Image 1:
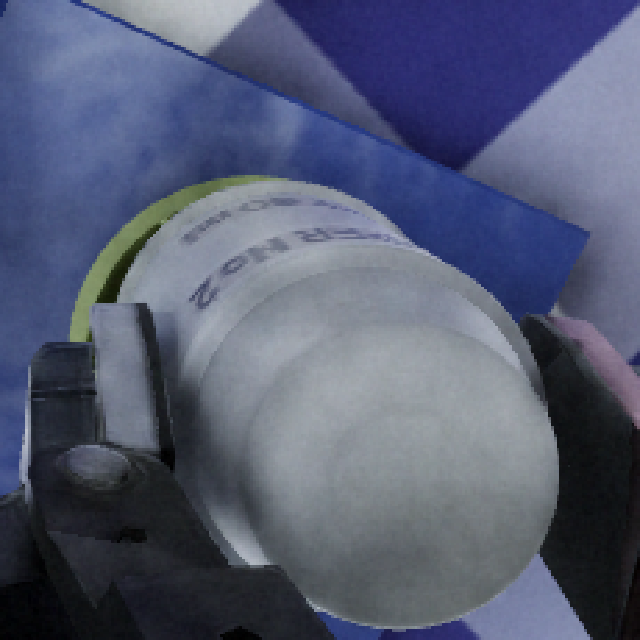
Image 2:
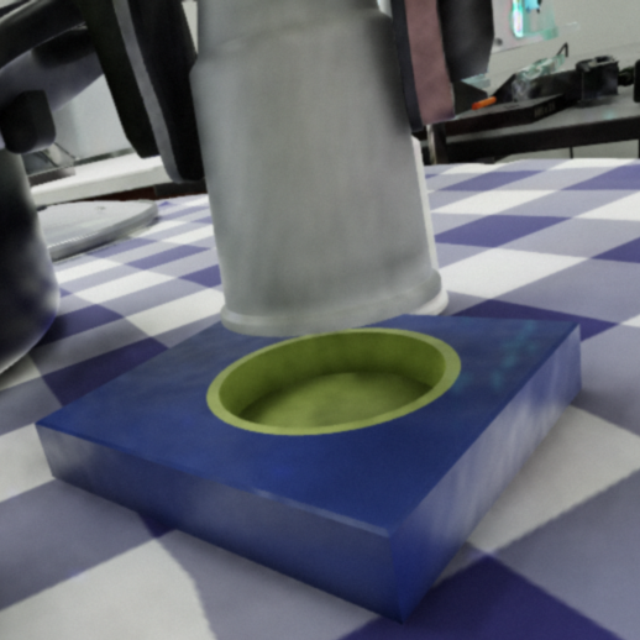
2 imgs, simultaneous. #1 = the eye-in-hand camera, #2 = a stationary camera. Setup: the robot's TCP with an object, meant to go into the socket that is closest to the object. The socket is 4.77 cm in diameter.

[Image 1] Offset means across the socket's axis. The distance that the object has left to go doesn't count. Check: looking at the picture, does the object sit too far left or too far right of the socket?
Too far right
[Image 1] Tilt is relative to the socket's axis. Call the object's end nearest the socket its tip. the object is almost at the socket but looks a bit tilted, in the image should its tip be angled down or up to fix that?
its tip should be angled up.
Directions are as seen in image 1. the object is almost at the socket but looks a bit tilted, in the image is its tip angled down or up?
its tip is angled down.
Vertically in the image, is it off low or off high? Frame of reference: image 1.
High
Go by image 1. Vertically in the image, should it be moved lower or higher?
Lower
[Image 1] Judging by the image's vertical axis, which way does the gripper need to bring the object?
Down
